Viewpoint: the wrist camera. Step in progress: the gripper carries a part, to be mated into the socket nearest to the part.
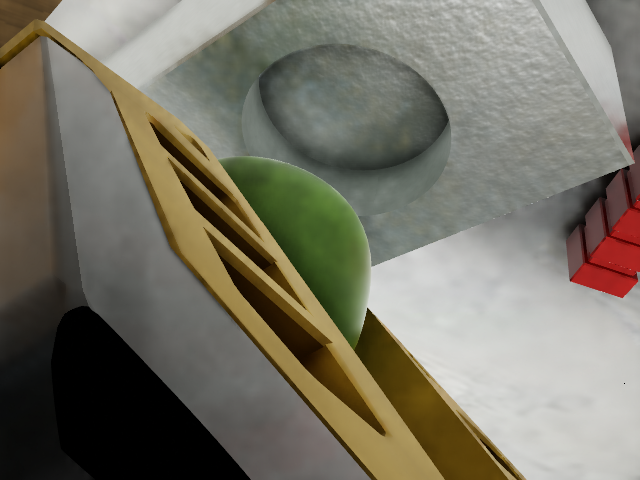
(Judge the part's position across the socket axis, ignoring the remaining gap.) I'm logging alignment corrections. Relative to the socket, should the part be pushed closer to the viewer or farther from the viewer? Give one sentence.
It should be pushed farther from the viewer.

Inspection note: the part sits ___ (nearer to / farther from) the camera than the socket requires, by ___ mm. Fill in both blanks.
Nearer to, 0.8 mm

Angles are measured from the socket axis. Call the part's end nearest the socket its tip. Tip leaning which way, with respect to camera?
Toward the camera.

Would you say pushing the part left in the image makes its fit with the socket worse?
Yes
